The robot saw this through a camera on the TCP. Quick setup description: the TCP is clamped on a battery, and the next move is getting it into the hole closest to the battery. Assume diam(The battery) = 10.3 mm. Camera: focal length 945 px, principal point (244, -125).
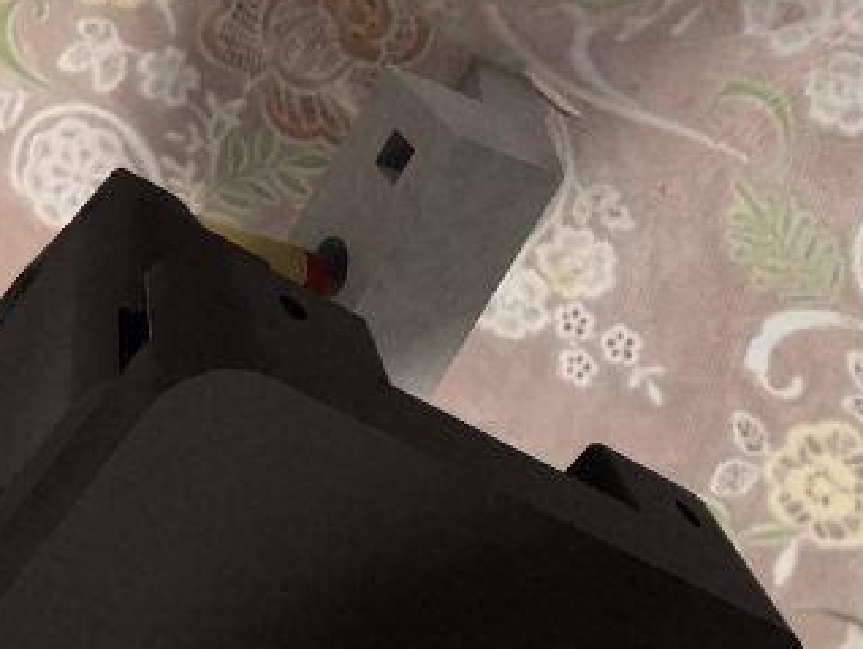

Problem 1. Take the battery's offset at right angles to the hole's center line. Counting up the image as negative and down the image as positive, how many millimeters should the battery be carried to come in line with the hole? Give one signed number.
-3.1 mm

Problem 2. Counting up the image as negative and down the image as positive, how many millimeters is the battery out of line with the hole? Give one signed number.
+3.1 mm

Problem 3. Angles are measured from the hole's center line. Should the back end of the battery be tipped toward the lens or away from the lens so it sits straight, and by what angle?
Away from the lens, 8°
